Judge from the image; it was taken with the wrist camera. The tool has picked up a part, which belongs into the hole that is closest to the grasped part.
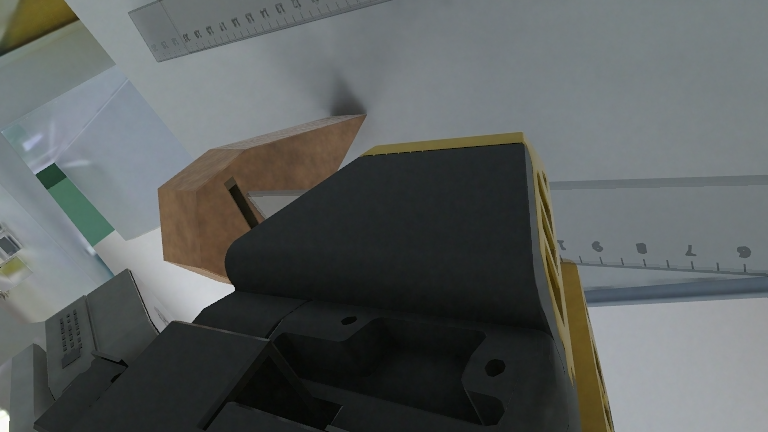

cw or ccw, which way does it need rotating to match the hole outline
cw

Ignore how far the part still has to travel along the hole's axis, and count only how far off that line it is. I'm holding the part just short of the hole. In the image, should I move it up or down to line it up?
down

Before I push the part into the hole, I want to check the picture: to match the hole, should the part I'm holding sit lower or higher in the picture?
lower

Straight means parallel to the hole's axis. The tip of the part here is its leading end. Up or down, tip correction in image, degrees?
Up 3.6°

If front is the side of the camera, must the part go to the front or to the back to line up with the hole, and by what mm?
To the front, 6 mm.

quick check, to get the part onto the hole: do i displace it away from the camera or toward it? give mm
toward the camera, 6 mm

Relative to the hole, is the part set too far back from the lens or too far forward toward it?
Too far back from the lens, 6 mm.
